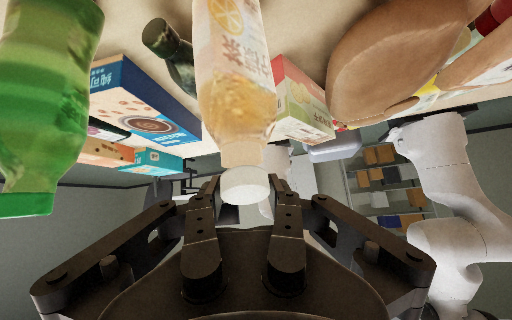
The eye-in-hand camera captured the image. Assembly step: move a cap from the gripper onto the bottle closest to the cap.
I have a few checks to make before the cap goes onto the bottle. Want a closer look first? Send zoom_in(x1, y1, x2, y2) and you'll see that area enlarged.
zoom_in(190, 120, 290, 220)
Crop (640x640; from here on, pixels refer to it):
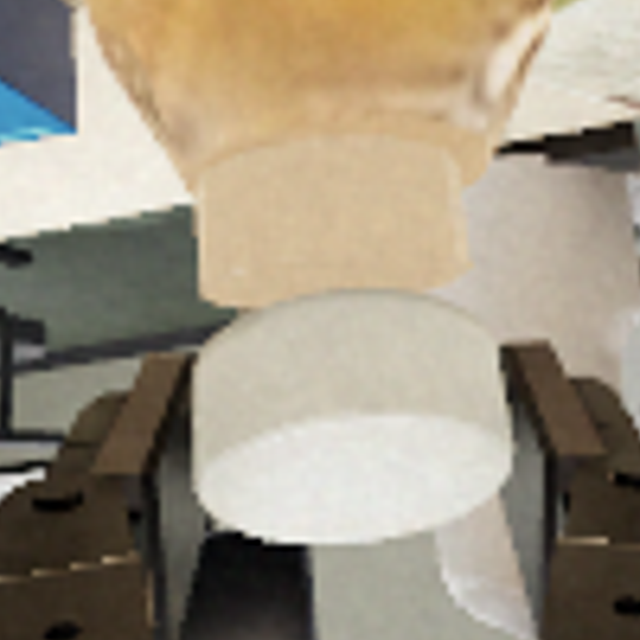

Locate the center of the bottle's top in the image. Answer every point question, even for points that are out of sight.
(337, 284)

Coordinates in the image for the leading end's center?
(346, 366)

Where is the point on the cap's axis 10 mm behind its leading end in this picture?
(352, 436)

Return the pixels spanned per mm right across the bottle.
8.1

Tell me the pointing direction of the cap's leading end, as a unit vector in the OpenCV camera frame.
[-0.12, -0.83, 0.55]

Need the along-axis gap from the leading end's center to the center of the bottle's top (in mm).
9.0 mm

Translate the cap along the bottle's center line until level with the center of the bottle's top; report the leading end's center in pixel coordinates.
(340, 298)

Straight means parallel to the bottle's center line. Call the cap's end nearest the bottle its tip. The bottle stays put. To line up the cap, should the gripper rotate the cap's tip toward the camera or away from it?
Rotate the tip 20.1° toward the camera.

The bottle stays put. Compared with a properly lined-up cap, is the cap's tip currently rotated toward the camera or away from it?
The tip is rotated 20.1° away from the camera.

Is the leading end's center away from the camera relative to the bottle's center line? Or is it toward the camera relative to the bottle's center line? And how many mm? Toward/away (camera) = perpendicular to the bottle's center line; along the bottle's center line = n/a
Can't tell exactly from this view: somewhere between 3.0 mm away and 19.0 mm away. A closer look or another angle would help.
